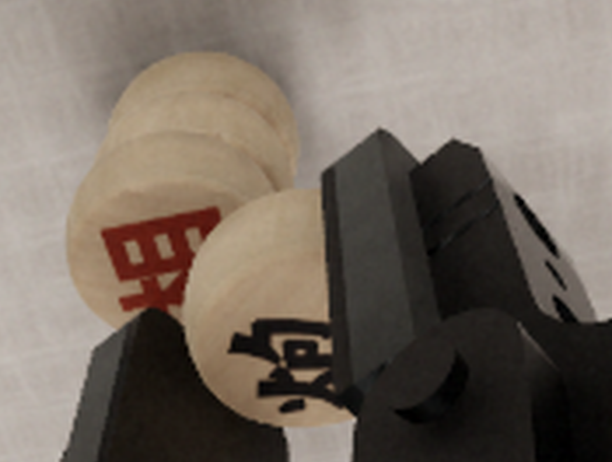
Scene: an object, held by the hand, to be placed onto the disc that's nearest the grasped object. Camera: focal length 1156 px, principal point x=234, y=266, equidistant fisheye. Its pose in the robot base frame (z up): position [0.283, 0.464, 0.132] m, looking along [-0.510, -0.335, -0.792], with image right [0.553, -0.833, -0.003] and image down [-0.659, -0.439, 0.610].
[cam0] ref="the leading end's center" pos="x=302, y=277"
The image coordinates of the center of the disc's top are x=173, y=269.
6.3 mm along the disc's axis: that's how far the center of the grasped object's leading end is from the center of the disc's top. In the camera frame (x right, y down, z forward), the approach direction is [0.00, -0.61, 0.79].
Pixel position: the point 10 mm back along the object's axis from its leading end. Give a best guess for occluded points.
x=315, y=342
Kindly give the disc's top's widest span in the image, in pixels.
213
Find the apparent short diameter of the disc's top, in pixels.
169
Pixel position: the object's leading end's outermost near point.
x=307, y=180
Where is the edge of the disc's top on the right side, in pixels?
x=280, y=270
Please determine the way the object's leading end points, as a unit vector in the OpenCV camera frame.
[-0.07, -0.61, 0.79]
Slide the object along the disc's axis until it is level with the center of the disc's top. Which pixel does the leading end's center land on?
x=300, y=240
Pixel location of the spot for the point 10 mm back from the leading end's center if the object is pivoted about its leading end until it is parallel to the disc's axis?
x=307, y=342
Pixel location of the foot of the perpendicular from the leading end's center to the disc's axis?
x=170, y=307
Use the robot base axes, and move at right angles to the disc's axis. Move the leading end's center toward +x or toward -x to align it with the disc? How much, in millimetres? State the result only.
10.8 mm -x
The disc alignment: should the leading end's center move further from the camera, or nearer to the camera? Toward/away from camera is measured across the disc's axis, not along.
further
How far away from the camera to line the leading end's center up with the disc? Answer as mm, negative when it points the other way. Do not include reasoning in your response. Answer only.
3.9
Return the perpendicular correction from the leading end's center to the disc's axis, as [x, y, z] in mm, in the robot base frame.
[-10.8, 9.2, 0.0]
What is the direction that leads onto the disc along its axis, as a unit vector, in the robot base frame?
[0.00, 0.00, -1.00]
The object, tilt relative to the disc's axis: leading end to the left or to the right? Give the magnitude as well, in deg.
4° left
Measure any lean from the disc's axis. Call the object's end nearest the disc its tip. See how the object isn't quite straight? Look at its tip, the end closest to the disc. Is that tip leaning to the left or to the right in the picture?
Left
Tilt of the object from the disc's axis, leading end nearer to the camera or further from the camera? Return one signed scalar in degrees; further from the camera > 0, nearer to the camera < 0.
0
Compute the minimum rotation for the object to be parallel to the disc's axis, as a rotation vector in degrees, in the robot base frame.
[-4, -2, 0]
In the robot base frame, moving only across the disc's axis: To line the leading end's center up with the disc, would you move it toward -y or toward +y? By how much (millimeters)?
9.2 mm +y
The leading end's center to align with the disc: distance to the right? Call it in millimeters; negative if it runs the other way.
-13.6
